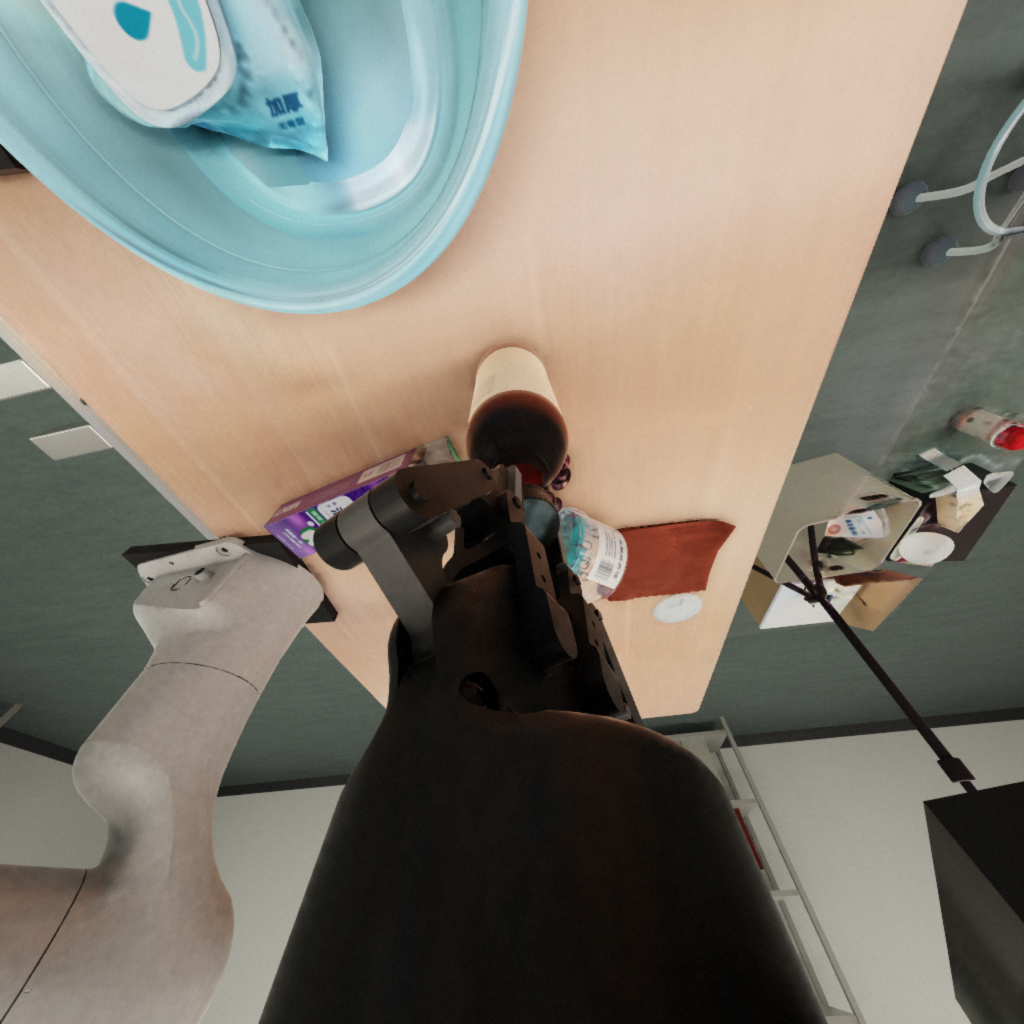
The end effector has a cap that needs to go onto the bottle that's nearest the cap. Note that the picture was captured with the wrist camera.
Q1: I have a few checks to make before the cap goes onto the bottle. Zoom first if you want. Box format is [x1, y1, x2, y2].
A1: [410, 420, 580, 590]
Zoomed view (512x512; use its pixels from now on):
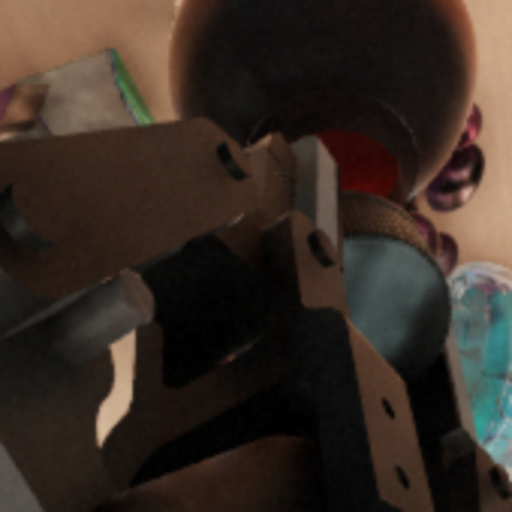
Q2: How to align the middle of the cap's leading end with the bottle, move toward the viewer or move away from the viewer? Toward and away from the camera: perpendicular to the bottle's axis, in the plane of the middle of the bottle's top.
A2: Toward
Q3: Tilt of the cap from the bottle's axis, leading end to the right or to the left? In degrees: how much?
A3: Left, 7.2 deg
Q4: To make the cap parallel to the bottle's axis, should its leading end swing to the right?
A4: Yes
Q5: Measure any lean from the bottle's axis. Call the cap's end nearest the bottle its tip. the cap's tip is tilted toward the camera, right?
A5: no
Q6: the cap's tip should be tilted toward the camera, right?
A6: yes
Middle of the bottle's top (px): (331, 170)
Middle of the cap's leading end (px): (340, 275)
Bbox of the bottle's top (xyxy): [244, 91, 418, 240]
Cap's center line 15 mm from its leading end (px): (355, 316)
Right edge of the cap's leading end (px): (430, 263)
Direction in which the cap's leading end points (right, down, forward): [-0.13, -0.42, 0.90]
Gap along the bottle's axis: 25 mm
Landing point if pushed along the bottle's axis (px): (333, 193)
